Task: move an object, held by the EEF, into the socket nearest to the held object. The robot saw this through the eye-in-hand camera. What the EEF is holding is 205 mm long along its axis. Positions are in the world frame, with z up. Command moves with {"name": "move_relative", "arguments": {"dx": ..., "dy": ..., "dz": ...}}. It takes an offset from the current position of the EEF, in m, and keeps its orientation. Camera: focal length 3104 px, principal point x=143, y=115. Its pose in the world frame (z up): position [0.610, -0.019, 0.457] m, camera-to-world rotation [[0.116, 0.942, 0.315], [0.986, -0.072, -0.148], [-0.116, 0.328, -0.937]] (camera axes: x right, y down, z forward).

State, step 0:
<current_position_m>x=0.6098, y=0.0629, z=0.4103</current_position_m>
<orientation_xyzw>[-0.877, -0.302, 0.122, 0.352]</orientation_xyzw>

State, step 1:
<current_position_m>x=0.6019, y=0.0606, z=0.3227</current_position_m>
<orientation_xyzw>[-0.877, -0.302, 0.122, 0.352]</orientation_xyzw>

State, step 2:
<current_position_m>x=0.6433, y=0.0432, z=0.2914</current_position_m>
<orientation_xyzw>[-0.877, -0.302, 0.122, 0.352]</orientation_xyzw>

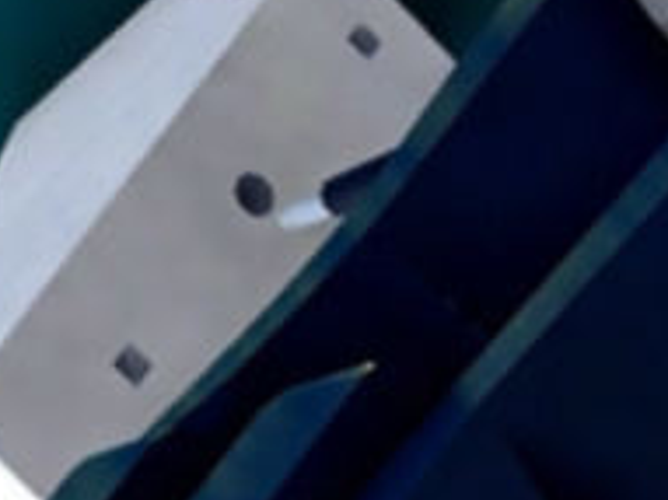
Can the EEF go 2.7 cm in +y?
{"name": "move_relative", "arguments": {"dx": 0.0000, "dy": 0.0270, "dz": 0.0000}}
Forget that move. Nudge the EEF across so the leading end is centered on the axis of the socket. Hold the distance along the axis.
{"name": "move_relative", "arguments": {"dx": -0.0036, "dy": 0.0019, "dz": -0.0057}}
